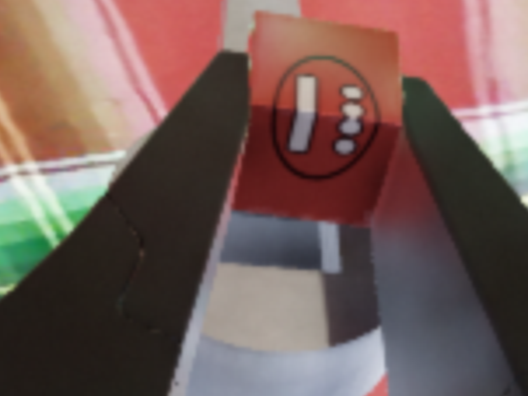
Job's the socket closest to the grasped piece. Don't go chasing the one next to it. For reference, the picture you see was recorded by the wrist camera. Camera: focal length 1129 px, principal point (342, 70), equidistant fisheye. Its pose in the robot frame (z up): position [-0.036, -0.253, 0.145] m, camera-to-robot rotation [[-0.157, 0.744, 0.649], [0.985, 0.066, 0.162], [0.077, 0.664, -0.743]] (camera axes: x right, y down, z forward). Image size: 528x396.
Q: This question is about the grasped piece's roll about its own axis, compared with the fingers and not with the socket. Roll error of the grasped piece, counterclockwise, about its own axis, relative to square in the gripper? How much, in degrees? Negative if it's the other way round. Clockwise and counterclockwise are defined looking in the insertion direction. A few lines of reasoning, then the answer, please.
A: Across its leading end, its midline runs from (229, 160) to (370, 179)
Square in the fingers, that would run from (229, 160) to (370, 179)
So it's rolled about 0°
Answer: 0
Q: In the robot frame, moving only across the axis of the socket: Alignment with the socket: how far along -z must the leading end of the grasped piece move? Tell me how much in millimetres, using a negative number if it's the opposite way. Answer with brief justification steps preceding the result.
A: Move right ≈ -2.4 mm, along [0.04, 0.98, 0.22]
Move farther from the camera ≈ 4.1 mm, along [0.01, 0.22, -0.98]
z: -2.4 × 0.22 + 4.1 × -0.98 = -4.5 mm
Answer: +4.5
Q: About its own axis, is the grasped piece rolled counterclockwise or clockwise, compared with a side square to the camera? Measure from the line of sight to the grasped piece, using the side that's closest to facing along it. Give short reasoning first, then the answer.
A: Across its leading end, its midline runs from (229, 160) to (370, 179)
Square to the camera, that would run from (231, 152) to (369, 187)
So it's rolled about 9° counterclockwise
Answer: counterclockwise
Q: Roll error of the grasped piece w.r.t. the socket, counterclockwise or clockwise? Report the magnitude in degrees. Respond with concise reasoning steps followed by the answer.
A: Across its leading end, its midline runs from (229, 160) to (370, 179)
Matched to the socket, that would run from (229, 163) to (369, 176)
So it's rolled about 3° clockwise
Answer: clockwise, 3 degrees
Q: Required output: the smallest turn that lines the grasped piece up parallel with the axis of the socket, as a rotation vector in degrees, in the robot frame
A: [0, 1, 0]
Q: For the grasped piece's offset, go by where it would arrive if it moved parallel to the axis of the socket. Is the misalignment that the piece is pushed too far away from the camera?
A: No
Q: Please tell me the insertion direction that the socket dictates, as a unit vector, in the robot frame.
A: [1.00, -0.04, 0.00]
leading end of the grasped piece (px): (300, 170)
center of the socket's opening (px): (270, 216)
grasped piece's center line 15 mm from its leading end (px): (323, 79)
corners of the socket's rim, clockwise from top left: (203, 162), (332, 174), (341, 272), (201, 261)
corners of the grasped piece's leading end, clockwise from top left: (233, 114), (368, 133), (372, 230), (225, 211)
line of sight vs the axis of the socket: 42 degrees
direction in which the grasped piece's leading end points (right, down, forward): [-0.20, 0.75, 0.63]
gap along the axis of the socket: 14.1 mm
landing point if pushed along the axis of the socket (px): (281, 242)
